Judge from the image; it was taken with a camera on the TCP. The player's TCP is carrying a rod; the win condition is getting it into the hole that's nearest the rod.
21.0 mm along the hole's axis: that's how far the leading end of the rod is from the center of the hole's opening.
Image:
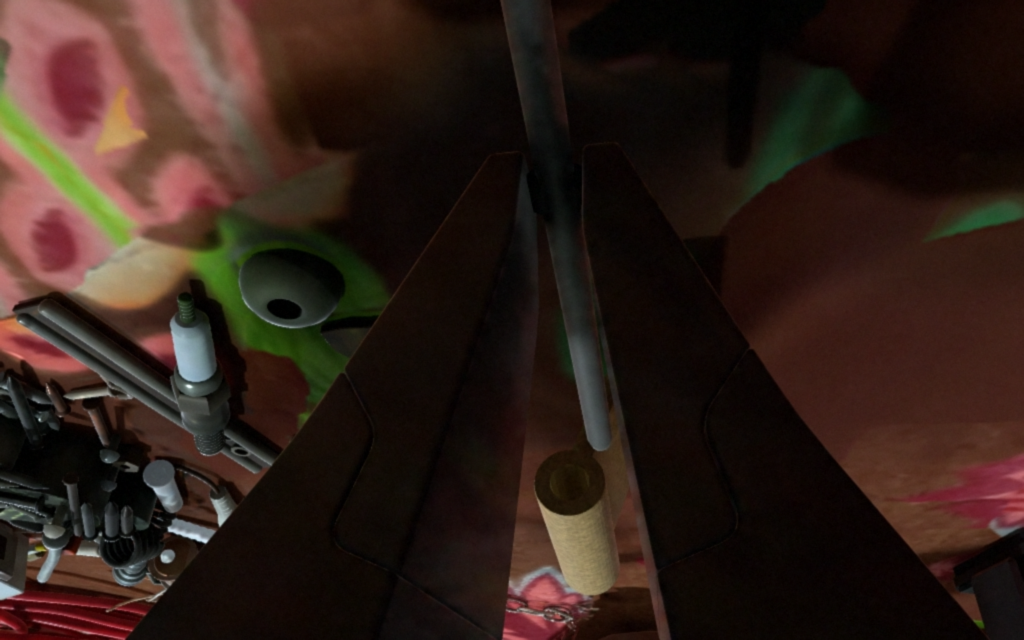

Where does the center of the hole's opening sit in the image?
[569, 481]
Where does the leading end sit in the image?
[601, 446]
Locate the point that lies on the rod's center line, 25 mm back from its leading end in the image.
[589, 376]
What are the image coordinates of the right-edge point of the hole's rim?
[589, 478]
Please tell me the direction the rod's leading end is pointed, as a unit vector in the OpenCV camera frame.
[0.17, 0.57, 0.80]
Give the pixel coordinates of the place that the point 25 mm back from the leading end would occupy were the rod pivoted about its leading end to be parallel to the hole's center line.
[590, 375]
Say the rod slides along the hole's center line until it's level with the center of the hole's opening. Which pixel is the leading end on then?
[608, 492]
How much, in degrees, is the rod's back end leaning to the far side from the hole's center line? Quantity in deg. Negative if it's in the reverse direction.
0
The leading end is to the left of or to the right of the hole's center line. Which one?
Right
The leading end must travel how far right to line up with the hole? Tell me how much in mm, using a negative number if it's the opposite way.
-7.6
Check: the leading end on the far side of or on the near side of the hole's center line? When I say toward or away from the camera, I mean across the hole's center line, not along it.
Near side
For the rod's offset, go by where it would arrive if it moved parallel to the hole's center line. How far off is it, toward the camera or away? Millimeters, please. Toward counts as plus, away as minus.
+3.9 mm
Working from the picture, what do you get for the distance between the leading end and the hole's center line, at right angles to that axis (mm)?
8.5 mm
